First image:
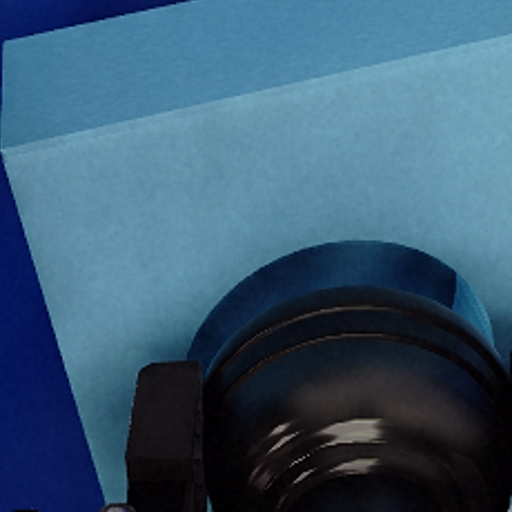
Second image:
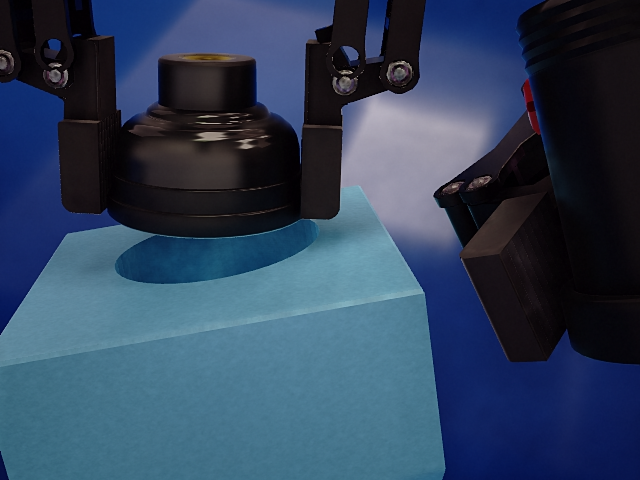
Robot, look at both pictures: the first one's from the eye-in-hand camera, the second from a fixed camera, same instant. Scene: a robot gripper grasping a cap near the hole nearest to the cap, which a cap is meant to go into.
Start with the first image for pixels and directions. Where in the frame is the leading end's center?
x=355, y=414
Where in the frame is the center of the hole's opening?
x=340, y=377
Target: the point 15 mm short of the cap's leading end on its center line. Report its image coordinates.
x=361, y=494
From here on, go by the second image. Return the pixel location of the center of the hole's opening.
x=217, y=245
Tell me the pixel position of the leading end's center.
x=209, y=209
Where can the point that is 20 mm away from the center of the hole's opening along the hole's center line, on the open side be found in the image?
x=199, y=152
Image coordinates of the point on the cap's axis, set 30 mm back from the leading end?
x=207, y=63
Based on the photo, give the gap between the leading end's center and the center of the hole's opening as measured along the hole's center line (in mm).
7.8 mm
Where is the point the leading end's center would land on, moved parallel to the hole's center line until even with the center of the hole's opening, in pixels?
x=216, y=245
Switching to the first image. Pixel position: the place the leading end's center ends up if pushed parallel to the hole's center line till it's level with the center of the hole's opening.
x=343, y=378
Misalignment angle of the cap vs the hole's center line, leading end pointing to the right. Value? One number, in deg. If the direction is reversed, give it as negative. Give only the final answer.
10
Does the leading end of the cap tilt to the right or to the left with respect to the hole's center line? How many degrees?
right, 10°
